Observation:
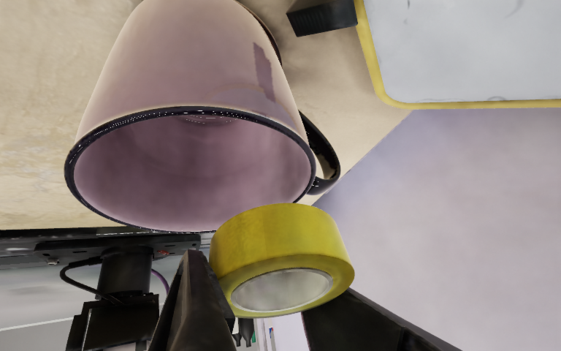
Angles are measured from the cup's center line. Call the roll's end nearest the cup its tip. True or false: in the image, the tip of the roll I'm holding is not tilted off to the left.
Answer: True
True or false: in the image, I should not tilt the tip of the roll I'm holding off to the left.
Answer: False
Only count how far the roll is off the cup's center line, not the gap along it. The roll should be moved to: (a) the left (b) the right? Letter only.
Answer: a
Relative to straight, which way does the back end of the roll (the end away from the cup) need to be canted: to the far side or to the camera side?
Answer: Far side
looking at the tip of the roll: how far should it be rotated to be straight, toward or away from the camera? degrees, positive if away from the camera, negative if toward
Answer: -15°
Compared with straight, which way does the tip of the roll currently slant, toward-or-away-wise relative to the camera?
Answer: Away from the camera
